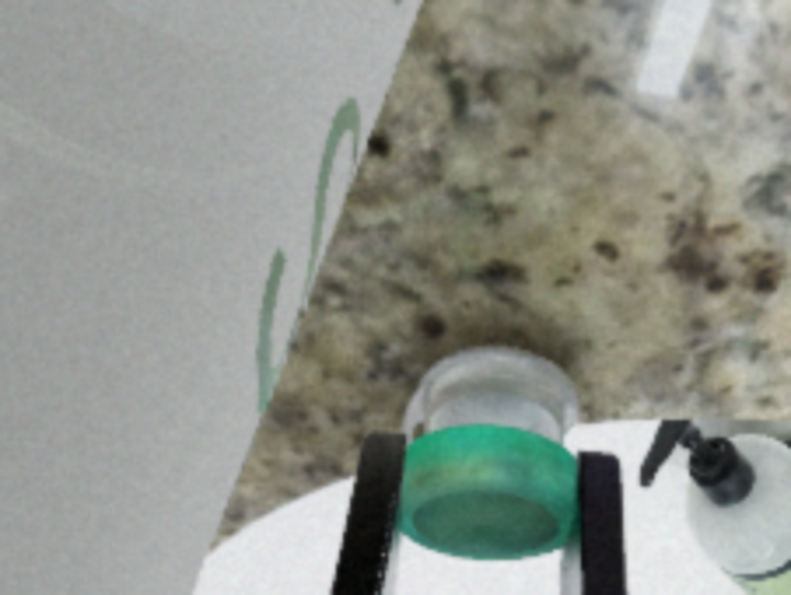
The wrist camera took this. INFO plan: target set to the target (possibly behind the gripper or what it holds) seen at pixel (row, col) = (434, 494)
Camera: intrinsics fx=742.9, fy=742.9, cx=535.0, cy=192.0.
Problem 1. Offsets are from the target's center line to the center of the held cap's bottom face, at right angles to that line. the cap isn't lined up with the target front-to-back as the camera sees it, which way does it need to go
back, away from the camera
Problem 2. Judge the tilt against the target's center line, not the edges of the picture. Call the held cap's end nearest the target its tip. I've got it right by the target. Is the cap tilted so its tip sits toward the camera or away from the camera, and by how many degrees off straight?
Tip toward the camera, 7°
